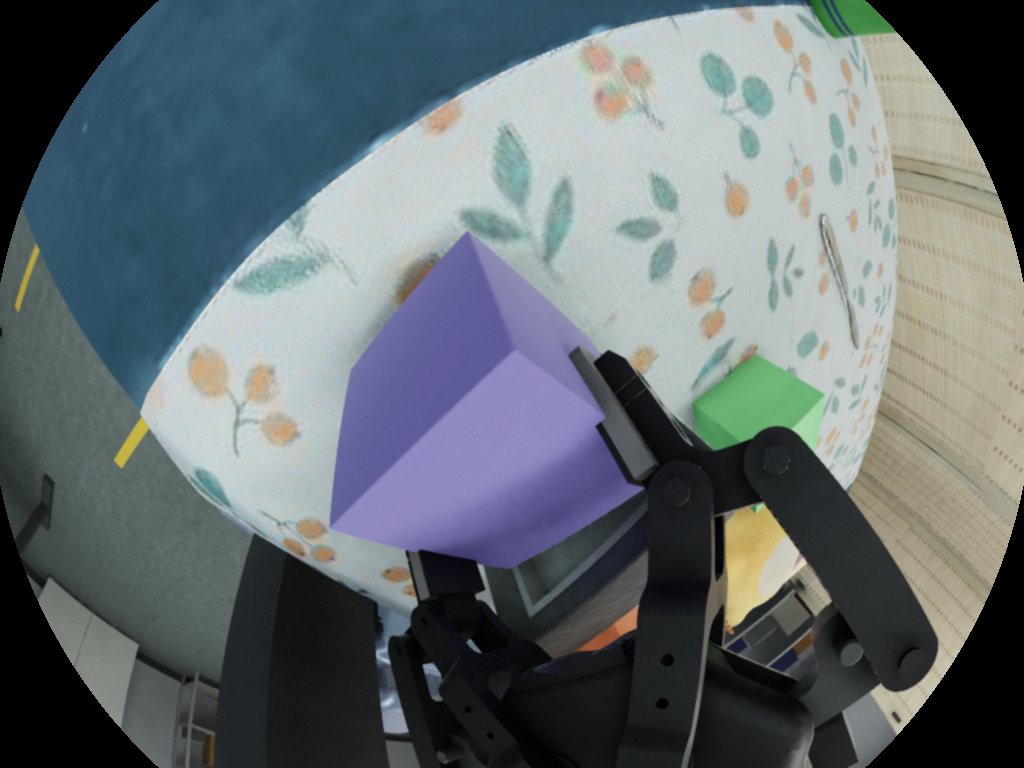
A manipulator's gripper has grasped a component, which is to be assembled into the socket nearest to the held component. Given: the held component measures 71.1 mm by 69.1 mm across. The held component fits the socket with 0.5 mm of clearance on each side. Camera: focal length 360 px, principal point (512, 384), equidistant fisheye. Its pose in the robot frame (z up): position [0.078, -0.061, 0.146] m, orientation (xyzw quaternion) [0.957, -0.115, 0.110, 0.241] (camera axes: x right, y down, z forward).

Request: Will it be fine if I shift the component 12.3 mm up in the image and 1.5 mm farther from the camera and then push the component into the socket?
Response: No. That move goes the wrong way. Tilt the component's back end 9° farther from the camera, pivoting on its leading end. Turn it 12° counterclockwise, as seen from its back end. Shift the component 12.3 mm down in the image and 1.5 mm farther from the camera. Then slide it straight in.
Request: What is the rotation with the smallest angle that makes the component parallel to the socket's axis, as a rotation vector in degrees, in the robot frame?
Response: [-6, -5, 5]
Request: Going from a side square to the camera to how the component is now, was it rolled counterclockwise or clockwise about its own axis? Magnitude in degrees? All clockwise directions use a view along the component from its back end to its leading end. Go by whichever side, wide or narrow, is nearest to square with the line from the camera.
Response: clockwise, 33°
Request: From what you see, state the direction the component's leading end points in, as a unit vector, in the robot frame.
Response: [0.62, -0.78, -0.13]
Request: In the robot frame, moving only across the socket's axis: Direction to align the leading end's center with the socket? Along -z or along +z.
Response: +z
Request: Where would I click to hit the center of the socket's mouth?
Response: (559, 485)
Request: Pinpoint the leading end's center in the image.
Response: (554, 450)
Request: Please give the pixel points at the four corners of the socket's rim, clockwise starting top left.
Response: (578, 378), (668, 474), (532, 606), (491, 489)
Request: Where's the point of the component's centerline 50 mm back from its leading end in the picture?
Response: (454, 396)
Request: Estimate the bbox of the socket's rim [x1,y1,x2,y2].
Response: [491, 378, 668, 606]
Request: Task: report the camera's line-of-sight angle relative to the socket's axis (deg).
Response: 49°
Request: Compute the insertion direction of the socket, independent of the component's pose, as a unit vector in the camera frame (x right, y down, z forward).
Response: [0.78, 0.43, 0.46]
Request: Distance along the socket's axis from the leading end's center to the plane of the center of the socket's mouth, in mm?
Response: 10.6 mm
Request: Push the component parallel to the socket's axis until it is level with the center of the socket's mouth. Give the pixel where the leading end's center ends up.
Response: (573, 458)
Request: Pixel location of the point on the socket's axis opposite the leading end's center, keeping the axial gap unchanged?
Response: (539, 478)
